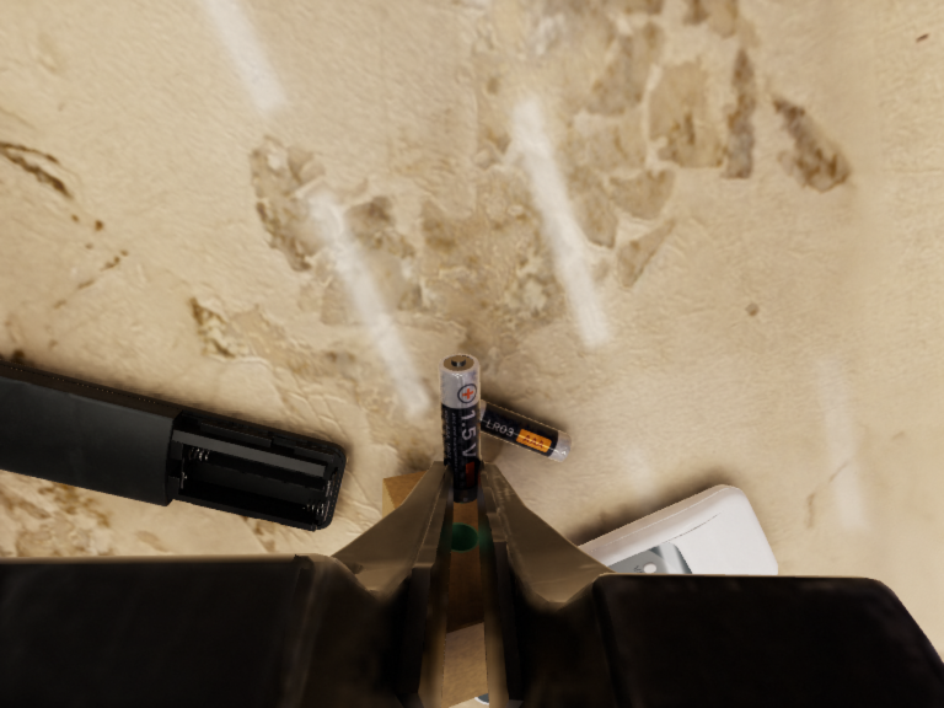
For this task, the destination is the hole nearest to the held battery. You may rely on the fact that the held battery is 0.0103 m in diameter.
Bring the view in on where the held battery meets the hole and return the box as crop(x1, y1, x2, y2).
crop(370, 340, 610, 580)
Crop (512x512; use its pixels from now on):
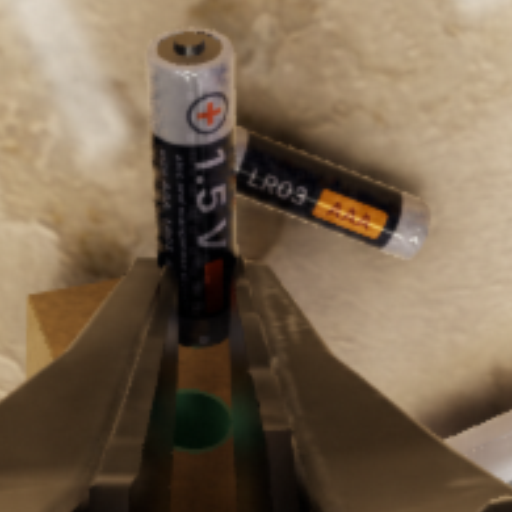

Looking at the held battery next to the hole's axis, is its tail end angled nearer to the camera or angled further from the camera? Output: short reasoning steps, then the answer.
Leading end at [199, 321]
30 mm back along its center line: [192, 140]
If it were straight, that would be at [218, 125]
The difference has a component of 14.6 px nearer to the camera
At about 3.88 px/mm, that's 14.6 / 3.88 = 3.8 mm
Its tail end leans asin(3.8 / 30) = 7° that way, so its leading end points further from the camera
=> Nearer

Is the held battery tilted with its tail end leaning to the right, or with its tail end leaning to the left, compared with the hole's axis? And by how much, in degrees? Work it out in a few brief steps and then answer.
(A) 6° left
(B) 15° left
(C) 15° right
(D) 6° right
Leading end at [199, 321]
30 mm back along its center line: [192, 140]
If it were straight, that would be at [218, 125]
The difference has a component of 24.0 px to the left
At about 8.15 px/mm, that's 24.0 / 8.15 = 2.9 mm
Its tail end leans asin(2.9 / 30) = 6° that way, so its leading end points to the right
=> A
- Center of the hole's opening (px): [191, 419]
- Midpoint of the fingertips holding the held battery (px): [198, 252]
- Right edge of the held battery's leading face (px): [237, 322]
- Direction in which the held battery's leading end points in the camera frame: [0.02, 0.87, 0.50]
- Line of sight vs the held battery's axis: 45°
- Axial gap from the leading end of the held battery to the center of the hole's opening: 16.6 mm
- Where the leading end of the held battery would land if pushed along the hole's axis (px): [190, 417]
